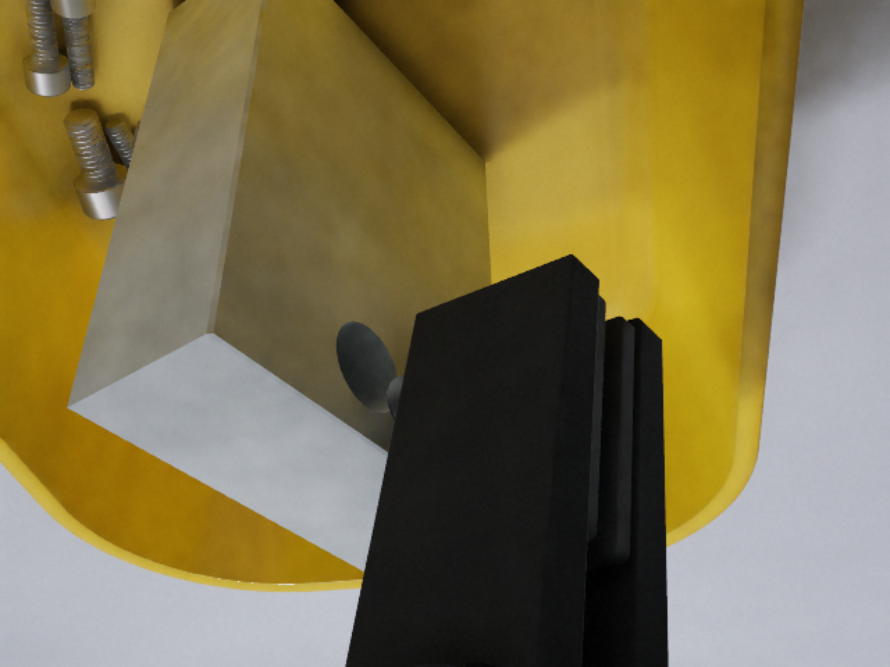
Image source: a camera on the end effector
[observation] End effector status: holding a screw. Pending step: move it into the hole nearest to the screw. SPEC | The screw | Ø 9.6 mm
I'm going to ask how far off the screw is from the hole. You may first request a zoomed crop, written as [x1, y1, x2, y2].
[300, 240, 600, 540]
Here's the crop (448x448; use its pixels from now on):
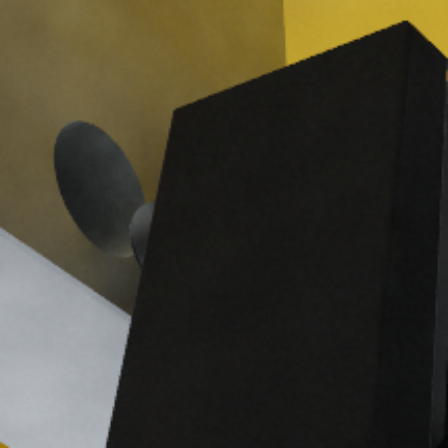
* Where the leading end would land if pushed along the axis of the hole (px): [139, 256]
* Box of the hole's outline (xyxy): [53, 120, 147, 257]
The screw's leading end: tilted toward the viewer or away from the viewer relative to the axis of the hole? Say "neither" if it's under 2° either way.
Away
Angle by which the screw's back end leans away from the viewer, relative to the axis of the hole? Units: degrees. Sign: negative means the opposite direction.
-4
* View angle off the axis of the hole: 58°
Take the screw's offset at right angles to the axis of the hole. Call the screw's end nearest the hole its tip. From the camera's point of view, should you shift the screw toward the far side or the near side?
The near side
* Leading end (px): [157, 248]
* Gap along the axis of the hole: 2.4 mm
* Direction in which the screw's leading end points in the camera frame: [-0.77, 0.37, 0.51]
